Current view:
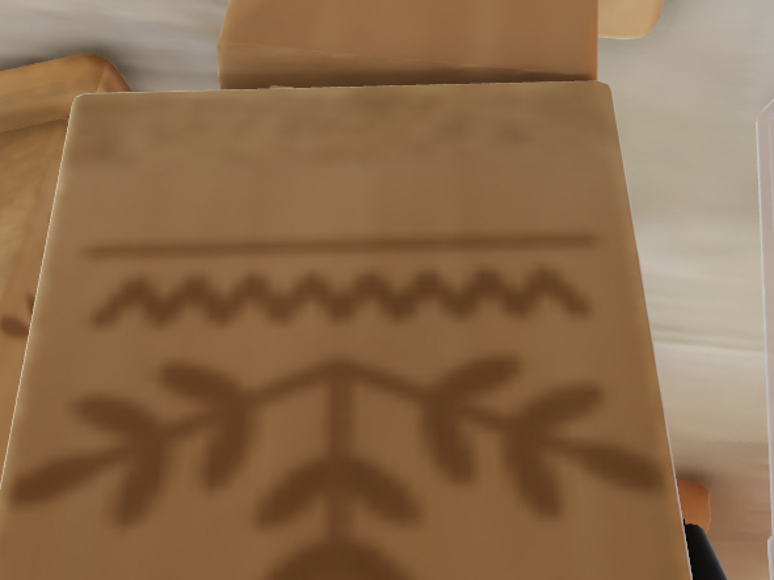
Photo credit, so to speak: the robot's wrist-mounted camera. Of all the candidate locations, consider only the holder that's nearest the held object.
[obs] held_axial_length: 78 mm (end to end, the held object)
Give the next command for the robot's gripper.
Swing the held object's back end 7° to the left, pivoting on its leading end. Twist it 3° clockwise, as seen from its back end. Shift the held object 0.3 cm to the right and 0.4 cm toward the viewer. Then push it straight on.

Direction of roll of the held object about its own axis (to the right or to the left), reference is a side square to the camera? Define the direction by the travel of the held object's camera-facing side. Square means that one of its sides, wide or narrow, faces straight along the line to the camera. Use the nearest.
Left
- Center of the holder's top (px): [399, 187]
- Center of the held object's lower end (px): [354, 251]
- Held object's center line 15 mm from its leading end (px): [353, 397]
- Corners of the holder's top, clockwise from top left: [210, 42], [602, 77], [561, 310], [231, 277]
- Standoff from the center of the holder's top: 0.4 cm
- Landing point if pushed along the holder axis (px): [360, 212]
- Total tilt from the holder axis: 7°
